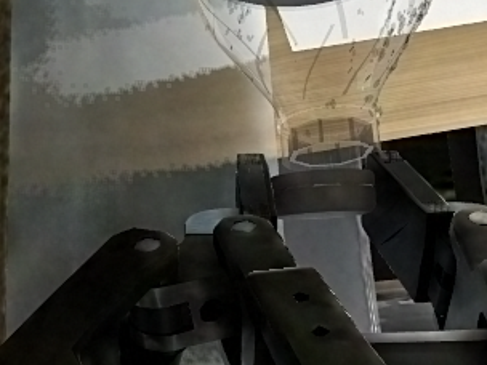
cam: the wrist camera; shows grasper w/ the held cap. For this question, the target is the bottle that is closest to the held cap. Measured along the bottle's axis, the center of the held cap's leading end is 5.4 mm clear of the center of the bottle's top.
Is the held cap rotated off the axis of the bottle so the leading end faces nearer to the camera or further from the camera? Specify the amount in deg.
8.0° nearer

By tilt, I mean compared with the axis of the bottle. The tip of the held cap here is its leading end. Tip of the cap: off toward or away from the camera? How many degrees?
Toward, 8.0°

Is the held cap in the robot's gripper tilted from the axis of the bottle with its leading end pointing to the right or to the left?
right

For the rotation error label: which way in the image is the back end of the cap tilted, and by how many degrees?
Left, 1.8°
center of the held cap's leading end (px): (319, 176)
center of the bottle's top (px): (331, 154)
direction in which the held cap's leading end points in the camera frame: [-0.05, -0.99, 0.10]
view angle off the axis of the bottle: 72.8°
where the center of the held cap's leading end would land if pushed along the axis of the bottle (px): (316, 155)
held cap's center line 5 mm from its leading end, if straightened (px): (320, 196)
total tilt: 8.2°
